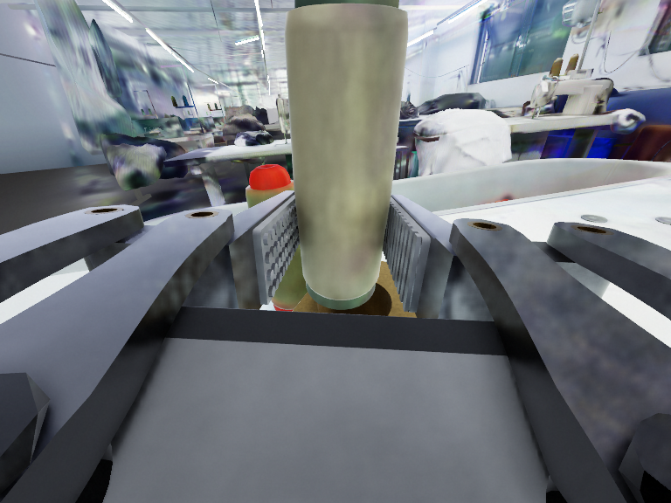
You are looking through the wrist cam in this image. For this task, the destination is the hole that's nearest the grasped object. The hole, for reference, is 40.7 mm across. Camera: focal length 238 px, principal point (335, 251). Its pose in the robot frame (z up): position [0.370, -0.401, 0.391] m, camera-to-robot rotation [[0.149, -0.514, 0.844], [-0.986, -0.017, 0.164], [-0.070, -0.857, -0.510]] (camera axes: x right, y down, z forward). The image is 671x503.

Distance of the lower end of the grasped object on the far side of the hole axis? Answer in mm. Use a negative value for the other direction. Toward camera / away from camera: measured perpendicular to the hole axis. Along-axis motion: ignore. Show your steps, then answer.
Lower end at (340, 281), hole at (354, 300)
Gap along the axis ≈ 11.4 mm
Pushed straight in, it lands at (341, 297)
Its miss has a component of 4.0 px further from the camera
Scale that way ≈ 1.22 px/mm
Offset = 4.0 / 1.22 = 3.3 mm
Answer: 3.3
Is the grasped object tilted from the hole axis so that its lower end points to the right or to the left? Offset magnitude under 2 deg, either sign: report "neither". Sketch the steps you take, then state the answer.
Lower end at (340, 281)
50 mm back along its center line: (342, 196)
If it were straight, that would be at (333, 189)
The difference has a component of 8.4 px to the right
At about 2.39 px/mm, that's 8.4 / 2.39 = 3.5 mm
Its tail end leans asin(3.5 / 50) = 4° that way, so its lower end points to the left
Answer: left
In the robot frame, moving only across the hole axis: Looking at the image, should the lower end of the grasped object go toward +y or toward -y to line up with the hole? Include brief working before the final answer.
Move to the right ≈ 6.7 mm, along [0.14, -0.99, 0.00]
Move further from the camera ≈ -3.3 mm, along [0.99, 0.14, 0.00]
y: 6.7 × -0.99 + -3.3 × 0.14 = -7.1 mm
Answer: -y
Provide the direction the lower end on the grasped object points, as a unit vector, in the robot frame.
[0.15, 0.09, -0.98]
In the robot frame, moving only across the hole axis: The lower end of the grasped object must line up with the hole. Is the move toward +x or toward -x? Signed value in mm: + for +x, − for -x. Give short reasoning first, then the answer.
Move to the right ≈ 6.7 mm, along [0.14, -0.99, 0.00]
Move further from the camera ≈ -3.3 mm, along [0.99, 0.14, 0.00]
x: 6.7 × 0.14 + -3.3 × 0.99 = -2.3 mm
Answer: -2.3
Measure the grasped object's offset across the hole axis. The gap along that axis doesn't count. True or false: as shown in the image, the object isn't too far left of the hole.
False
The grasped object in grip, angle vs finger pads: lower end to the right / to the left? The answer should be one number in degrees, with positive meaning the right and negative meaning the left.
1
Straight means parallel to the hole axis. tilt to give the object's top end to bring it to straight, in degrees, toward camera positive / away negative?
-10°
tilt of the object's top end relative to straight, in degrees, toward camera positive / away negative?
+10°
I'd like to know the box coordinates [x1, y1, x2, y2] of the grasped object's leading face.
[305, 257, 375, 309]
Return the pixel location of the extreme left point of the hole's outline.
(317, 302)
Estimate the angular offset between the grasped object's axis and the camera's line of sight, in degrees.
43
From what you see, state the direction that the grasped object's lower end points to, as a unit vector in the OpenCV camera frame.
[0.00, 0.76, 0.65]
